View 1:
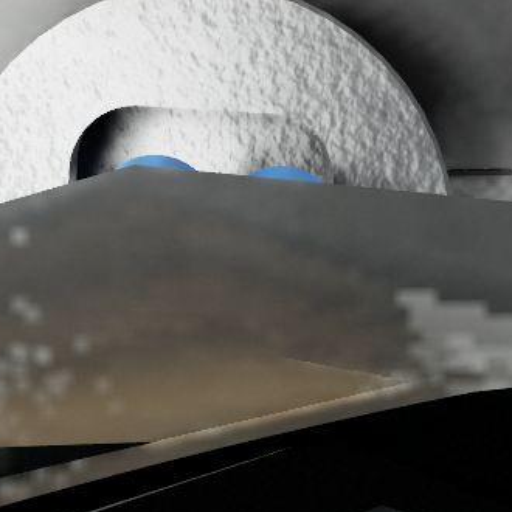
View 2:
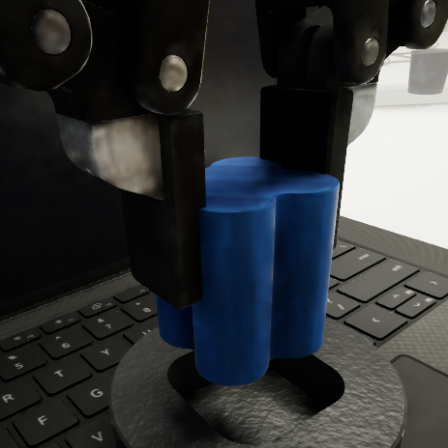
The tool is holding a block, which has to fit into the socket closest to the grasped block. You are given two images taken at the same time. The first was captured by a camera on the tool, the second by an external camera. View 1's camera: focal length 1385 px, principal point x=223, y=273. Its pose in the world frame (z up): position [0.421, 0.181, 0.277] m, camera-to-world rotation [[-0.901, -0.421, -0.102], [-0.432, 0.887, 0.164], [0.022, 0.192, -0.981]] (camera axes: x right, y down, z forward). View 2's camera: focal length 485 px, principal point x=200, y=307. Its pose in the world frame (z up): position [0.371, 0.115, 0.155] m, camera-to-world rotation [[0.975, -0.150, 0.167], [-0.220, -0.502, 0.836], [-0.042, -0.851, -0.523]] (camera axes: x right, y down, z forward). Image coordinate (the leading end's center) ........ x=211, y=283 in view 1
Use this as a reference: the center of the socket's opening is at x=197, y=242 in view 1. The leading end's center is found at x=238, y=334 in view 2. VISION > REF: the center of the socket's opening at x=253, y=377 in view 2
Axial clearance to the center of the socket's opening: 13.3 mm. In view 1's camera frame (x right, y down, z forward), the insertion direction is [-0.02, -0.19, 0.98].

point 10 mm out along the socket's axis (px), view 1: x=197, y=254
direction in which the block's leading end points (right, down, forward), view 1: [-0.01, -0.21, 0.98]
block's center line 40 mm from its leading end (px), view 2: x=238, y=184
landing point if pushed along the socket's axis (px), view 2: x=238, y=374
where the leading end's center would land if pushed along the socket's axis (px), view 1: x=210, y=266

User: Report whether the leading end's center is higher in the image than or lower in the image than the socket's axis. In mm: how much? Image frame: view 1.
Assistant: lower, 4 mm

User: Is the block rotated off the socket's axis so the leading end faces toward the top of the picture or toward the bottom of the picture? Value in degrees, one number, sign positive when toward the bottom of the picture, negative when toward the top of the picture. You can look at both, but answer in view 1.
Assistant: -1

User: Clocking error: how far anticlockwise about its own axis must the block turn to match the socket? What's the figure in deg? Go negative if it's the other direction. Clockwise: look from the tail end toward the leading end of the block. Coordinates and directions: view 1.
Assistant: 2

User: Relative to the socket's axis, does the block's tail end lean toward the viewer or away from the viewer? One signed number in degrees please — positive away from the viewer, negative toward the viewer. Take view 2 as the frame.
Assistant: 1
